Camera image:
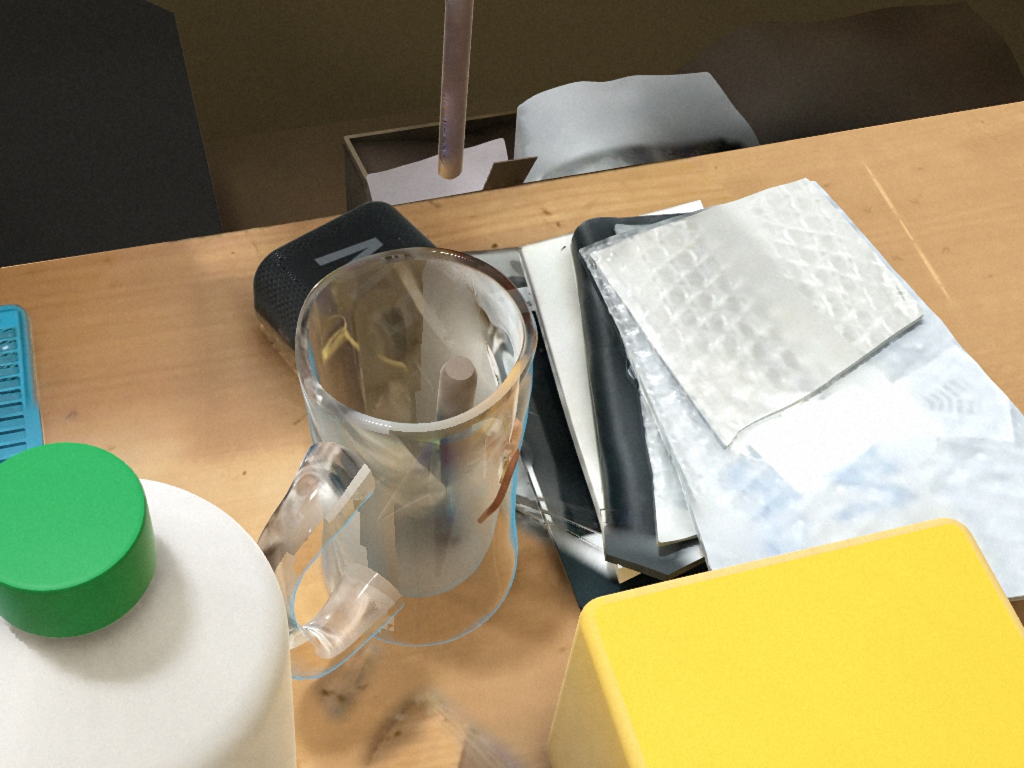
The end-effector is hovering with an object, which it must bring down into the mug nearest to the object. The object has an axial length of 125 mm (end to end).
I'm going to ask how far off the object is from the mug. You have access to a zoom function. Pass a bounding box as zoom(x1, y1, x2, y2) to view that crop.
zoom(130, 10, 750, 630)
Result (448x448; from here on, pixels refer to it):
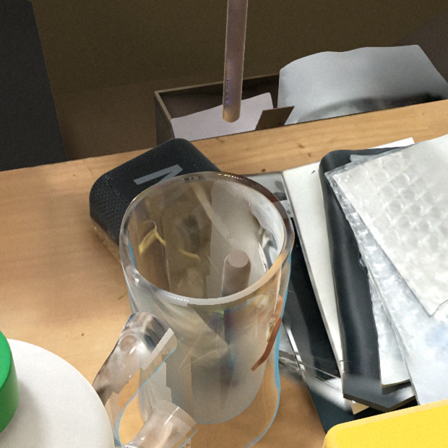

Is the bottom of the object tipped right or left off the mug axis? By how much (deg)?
0°

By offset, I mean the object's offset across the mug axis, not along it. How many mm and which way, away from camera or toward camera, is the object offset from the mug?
37.6 mm away from the camera.

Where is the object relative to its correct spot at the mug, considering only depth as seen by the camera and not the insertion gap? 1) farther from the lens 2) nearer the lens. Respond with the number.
1
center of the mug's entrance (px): (206, 234)
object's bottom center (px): (230, 117)
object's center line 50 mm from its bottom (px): (235, 19)
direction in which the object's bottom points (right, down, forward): [-0.07, 0.58, 0.81]

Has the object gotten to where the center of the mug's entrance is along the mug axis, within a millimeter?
no
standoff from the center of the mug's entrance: 0.0293 m
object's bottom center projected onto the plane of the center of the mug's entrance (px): (228, 166)
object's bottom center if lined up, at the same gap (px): (207, 187)
